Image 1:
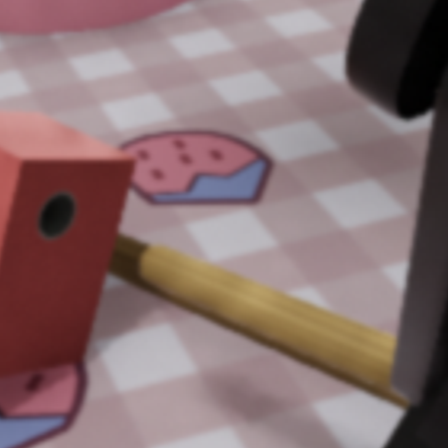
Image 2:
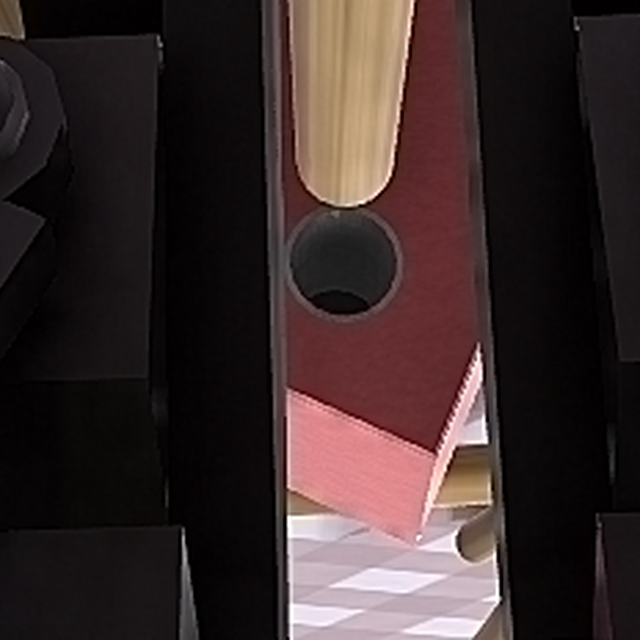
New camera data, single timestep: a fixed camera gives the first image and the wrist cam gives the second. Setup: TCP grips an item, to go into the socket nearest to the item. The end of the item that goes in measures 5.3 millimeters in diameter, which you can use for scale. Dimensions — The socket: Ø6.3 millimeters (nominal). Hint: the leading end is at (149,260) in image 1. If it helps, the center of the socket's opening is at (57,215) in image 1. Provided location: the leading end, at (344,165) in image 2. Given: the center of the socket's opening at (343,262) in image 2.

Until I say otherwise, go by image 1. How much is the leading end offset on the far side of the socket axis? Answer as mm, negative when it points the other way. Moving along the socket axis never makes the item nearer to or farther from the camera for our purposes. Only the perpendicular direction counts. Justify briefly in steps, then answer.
Image 1: leading end at (149,260), socket at (57,215)
Image 2: leading end at (344,165), socket at (343,262)
Let g be the gap along the axis, d the offset away from image 1's camera, and s the offset downward in image 1
s ≈ -0.5 mm
In image 1 it looks 13.1 mm out along the axis: 0.76 g + 0.65 d = 13.1
In image 2 it looks -0.4 mm across the axis (right is positive): -0.77 d + 0.64 s = -0.4
Solving: g = 17.1 mm, d = 0.1 mm
So: 0.1
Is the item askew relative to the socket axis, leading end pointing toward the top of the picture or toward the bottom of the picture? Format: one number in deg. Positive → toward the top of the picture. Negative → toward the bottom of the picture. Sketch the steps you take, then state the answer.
Leading end at (149,260)
30 mm back along its center line: (348,345)
If it were straight, that would be at (344,366)
The difference has a component of 20.6 px toward the top of the picture
At about 9.09 px/mm, that's 20.6 / 9.09 = 2.3 mm
Its tail end leans asin(2.3 / 30) = 4° that way, so its leading end points toward the bottom of the picture
So: -4
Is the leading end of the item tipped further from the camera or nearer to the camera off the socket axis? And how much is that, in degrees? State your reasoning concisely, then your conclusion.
If it were straight, the item would be seen about 55° from end-on
It's seen about 52° from end-on
Its tail end leans 55 - 52 = 3° nearer to the camera, so its leading end points further from the camera
So: further, 3 deg
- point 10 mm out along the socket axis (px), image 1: (107,243)
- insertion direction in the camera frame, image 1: [-0.66, -0.37, 0.65]
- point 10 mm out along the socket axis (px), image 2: (348,205)
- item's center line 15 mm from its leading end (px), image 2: (347,83)
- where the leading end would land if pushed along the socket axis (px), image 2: (336,267)
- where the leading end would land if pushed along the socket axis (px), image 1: (59,212)
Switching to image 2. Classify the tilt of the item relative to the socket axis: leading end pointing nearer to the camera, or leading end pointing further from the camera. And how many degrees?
further, 5 deg
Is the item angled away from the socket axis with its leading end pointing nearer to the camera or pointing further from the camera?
further
